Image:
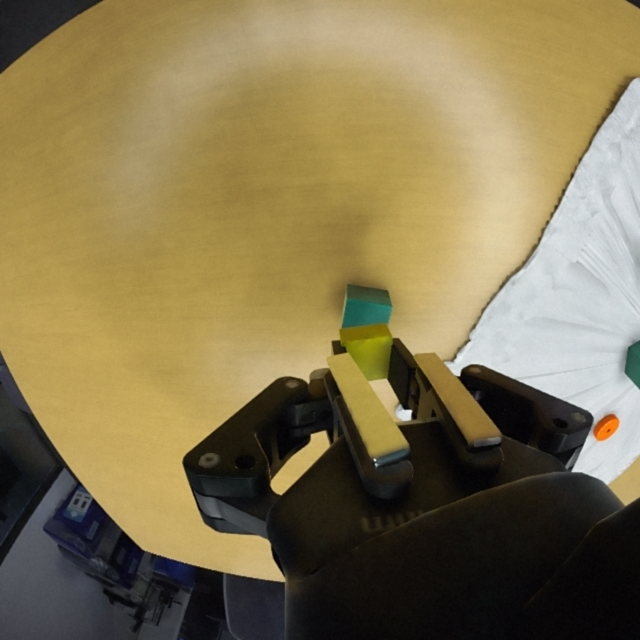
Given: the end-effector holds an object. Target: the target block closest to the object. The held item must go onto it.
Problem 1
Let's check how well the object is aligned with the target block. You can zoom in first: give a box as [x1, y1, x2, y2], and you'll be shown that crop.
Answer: [310, 250, 430, 370]
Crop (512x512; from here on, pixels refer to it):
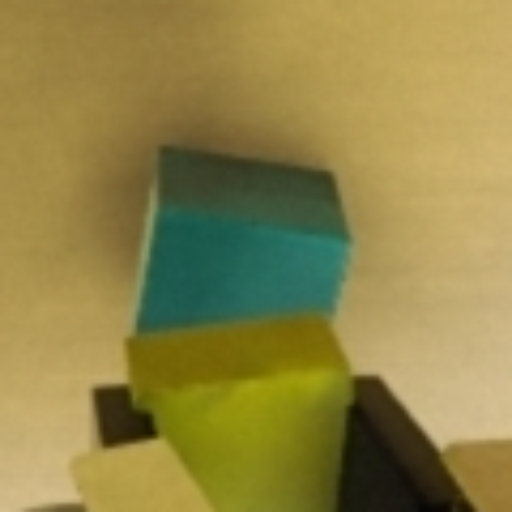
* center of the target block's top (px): (238, 308)
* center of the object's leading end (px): (230, 411)
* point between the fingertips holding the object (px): (237, 453)
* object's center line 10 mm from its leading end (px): (243, 452)
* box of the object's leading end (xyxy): [121, 308, 330, 508]
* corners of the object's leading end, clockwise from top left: (121, 335), (324, 308), (330, 481), (141, 508)
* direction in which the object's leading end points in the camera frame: [-0.04, -0.43, 0.90]
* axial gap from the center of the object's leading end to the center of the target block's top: 30.8 mm
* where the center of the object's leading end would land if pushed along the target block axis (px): (225, 302)

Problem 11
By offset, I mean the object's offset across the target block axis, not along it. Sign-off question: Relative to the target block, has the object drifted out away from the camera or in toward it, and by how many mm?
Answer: In toward the camera, 1.2 mm

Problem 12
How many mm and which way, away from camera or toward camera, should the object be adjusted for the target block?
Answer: 1.2 mm away from the camera.

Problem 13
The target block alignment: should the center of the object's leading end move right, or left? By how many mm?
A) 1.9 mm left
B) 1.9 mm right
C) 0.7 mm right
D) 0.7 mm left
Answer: B

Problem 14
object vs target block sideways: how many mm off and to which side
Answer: 1.9 mm, left

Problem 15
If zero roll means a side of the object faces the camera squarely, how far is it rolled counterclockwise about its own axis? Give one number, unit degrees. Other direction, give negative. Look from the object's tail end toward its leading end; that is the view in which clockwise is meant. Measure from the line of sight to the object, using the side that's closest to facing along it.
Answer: -11

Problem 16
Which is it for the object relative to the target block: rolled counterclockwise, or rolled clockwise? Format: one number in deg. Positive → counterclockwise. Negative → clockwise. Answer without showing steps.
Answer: 14

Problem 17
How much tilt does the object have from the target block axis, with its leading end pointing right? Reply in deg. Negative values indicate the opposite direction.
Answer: -8
